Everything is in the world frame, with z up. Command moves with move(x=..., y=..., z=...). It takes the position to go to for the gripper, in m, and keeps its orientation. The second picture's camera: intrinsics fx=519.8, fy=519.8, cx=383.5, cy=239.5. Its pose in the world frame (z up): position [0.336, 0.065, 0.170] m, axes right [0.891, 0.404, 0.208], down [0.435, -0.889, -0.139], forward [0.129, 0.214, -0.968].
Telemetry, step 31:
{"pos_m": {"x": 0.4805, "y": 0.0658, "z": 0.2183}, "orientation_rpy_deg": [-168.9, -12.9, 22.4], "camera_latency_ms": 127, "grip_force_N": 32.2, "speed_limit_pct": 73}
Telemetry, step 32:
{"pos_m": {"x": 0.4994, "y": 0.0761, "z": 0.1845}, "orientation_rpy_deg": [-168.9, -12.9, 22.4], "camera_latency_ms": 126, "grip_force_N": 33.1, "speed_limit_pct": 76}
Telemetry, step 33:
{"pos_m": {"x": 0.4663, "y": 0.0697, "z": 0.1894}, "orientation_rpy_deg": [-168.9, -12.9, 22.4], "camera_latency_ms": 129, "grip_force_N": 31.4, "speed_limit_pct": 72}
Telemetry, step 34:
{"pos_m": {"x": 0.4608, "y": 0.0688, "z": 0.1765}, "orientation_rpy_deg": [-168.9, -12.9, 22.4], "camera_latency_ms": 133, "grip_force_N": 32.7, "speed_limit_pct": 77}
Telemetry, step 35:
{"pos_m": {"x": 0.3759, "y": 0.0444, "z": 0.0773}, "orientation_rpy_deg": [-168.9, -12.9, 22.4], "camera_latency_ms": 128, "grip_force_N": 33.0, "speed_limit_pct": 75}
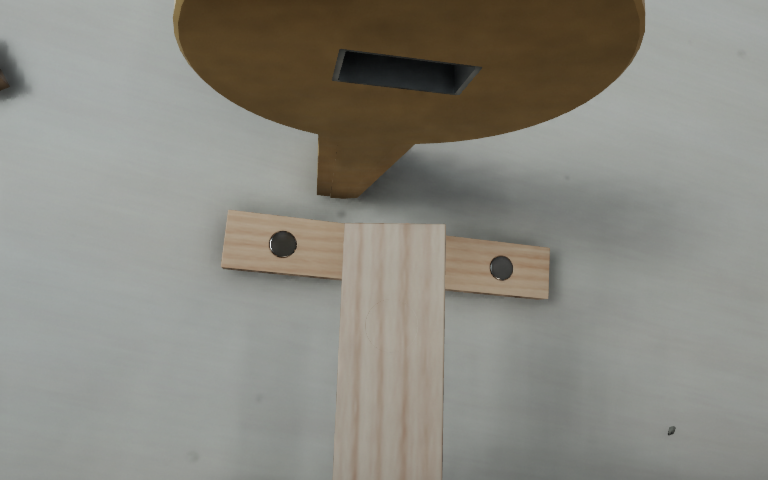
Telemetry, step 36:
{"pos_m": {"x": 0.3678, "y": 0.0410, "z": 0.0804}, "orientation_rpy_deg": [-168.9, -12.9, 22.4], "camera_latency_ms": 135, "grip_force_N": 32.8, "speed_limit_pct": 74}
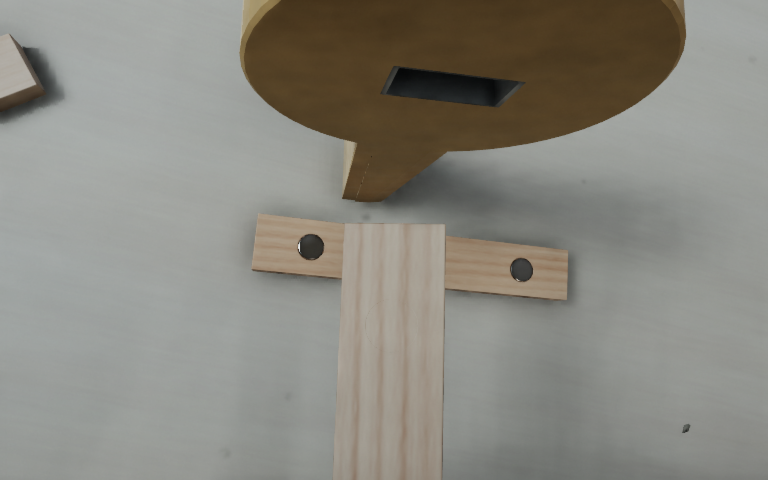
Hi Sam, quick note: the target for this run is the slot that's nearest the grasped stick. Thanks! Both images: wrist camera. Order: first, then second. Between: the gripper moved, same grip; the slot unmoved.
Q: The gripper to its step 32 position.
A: move(x=0.4994, y=0.0761, z=0.1845)
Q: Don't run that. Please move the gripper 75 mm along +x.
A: move(x=0.4428, y=0.0410, z=0.0804)
